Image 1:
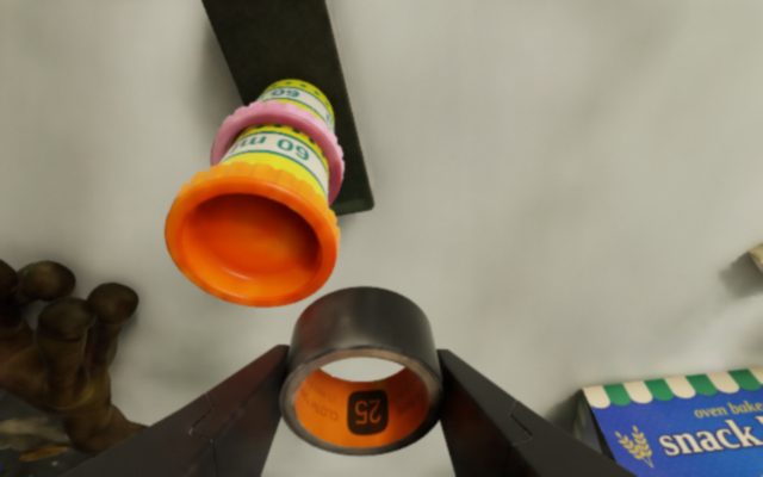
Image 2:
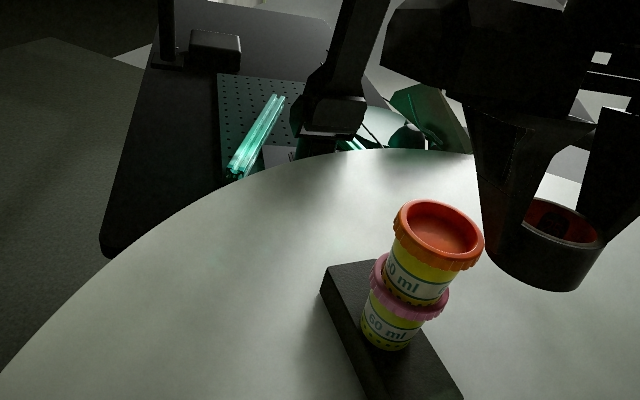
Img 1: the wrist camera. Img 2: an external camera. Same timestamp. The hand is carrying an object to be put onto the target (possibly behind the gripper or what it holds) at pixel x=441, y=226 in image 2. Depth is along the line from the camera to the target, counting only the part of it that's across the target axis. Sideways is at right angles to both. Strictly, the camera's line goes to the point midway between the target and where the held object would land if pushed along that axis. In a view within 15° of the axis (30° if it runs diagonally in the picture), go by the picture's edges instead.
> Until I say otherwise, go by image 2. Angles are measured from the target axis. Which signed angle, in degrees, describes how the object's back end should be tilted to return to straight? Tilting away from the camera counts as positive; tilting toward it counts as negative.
-6°
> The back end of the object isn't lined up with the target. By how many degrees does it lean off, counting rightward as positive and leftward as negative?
-7°
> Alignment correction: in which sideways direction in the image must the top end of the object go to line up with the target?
Right
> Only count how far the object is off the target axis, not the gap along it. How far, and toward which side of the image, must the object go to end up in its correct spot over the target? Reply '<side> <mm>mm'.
left 46mm
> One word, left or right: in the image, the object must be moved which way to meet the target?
left
